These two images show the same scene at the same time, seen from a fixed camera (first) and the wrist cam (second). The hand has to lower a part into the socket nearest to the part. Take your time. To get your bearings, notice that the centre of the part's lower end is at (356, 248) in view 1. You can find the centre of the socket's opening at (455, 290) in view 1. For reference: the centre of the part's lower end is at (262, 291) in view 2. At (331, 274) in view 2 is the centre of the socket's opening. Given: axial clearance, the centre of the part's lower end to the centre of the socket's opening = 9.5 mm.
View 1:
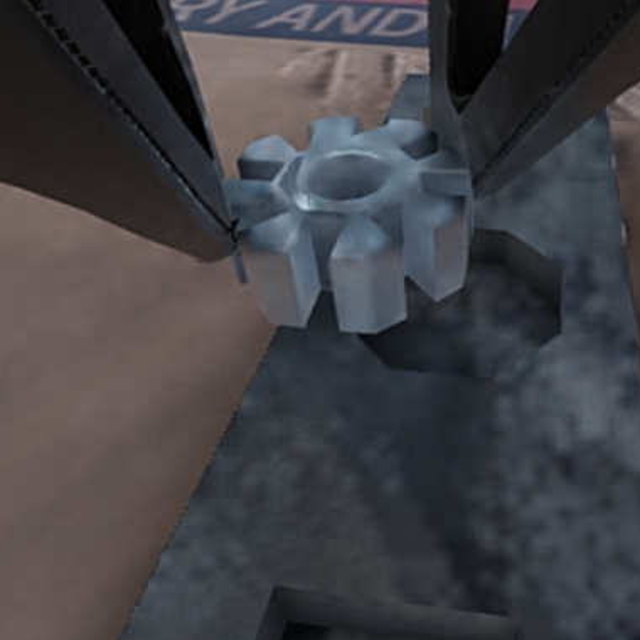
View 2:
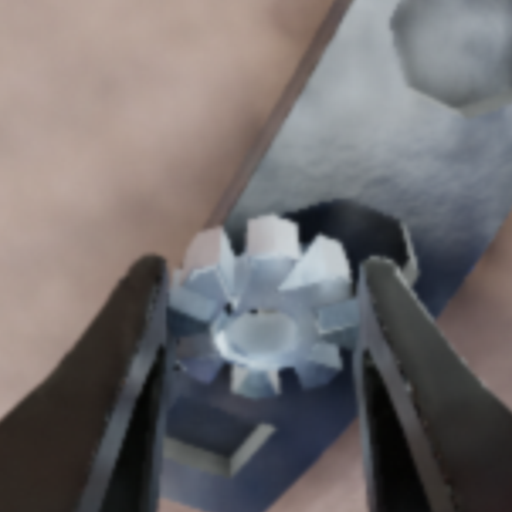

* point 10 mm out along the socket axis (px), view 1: (453, 235)
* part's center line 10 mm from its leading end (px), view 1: (348, 187)
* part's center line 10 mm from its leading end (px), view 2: (263, 326)
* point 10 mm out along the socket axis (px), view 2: (338, 303)
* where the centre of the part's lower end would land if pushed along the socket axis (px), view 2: (262, 264)
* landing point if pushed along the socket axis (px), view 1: (363, 301)
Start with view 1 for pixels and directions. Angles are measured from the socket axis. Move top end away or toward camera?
away
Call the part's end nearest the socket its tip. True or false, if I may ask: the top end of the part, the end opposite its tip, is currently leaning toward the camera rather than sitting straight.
True
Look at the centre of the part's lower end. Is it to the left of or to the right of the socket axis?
left
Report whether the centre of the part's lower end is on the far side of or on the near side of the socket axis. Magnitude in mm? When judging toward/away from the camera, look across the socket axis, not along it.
near side, 0.6 mm
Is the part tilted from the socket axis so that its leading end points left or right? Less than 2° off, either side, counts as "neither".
neither
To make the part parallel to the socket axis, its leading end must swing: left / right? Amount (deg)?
0°
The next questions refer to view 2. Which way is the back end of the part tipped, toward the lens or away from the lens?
Away from the lens
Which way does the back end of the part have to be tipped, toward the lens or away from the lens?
Toward the lens
